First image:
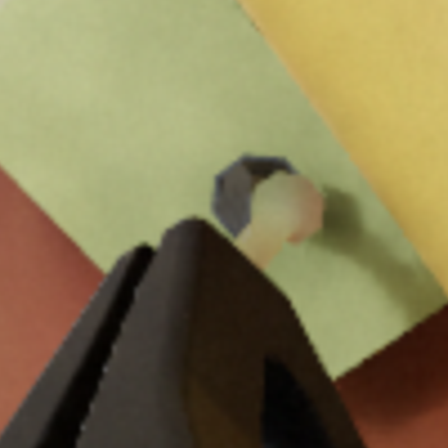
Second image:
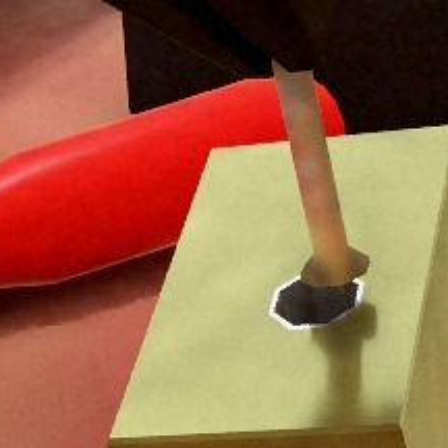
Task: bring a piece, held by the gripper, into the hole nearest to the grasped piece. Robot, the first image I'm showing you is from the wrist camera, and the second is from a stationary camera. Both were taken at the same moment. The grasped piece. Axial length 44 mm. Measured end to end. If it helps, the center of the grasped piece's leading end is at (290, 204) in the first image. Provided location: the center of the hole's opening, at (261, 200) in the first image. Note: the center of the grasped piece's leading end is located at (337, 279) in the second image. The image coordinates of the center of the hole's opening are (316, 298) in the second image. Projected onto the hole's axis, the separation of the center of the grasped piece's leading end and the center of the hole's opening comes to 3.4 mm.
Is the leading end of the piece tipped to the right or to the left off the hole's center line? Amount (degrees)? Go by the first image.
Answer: 11° right
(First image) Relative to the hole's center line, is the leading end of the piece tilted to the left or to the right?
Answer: Right
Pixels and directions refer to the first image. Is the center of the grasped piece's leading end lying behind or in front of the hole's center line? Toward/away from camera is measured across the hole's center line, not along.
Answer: In front
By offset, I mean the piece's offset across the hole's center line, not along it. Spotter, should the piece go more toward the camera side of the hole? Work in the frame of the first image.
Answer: No
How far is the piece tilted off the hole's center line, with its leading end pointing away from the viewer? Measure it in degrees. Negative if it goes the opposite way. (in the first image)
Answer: 7
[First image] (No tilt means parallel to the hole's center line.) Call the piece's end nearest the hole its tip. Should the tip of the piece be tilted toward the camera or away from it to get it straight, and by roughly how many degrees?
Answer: Toward the camera, 7°
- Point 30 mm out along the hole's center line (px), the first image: (235, 344)
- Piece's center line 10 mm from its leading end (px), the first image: (266, 233)
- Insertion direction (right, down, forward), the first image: [0.14, -0.39, 0.91]
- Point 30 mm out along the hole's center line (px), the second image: (255, 67)
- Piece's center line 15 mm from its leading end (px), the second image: (310, 152)
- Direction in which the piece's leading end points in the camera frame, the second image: [0.21, 0.85, 0.49]
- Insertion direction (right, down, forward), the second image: [0.22, 0.71, 0.67]
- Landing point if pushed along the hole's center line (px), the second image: (343, 302)
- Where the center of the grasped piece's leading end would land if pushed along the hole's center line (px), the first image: (292, 190)
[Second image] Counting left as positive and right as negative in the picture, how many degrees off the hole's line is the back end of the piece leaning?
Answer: -2°
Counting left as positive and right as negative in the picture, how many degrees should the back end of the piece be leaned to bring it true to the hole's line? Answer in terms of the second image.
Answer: 2°
